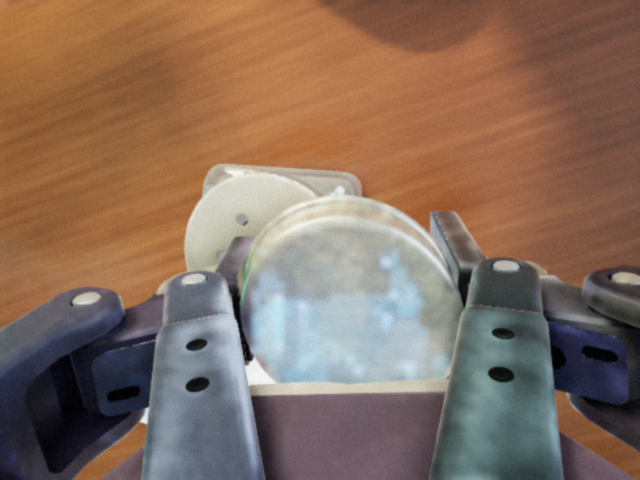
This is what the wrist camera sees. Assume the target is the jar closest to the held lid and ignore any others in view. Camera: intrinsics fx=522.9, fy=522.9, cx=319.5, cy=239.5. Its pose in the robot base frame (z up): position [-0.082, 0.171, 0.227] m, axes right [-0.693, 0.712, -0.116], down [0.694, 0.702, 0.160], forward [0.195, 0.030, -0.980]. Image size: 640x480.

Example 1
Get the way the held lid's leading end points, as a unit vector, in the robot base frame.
[-0.11, -0.20, -0.97]
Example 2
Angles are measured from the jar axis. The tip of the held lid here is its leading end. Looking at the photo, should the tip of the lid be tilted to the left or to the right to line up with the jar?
To the right.
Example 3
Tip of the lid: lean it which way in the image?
Right
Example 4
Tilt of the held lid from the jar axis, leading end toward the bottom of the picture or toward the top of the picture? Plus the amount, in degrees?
13° up
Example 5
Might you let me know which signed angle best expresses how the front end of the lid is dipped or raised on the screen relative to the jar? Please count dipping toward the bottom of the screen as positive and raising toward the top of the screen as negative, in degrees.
-13°
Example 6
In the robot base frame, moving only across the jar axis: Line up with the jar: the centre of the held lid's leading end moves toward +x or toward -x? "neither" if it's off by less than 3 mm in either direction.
+x
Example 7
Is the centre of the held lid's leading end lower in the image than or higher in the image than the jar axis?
Lower
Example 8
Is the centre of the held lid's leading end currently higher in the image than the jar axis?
No
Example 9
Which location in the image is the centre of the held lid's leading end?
(349, 298)
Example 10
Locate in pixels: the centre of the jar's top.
(265, 259)
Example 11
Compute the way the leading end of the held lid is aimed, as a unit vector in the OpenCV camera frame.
[0.05, -0.38, 0.93]
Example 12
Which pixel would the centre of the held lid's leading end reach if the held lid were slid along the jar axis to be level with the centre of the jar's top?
(352, 284)
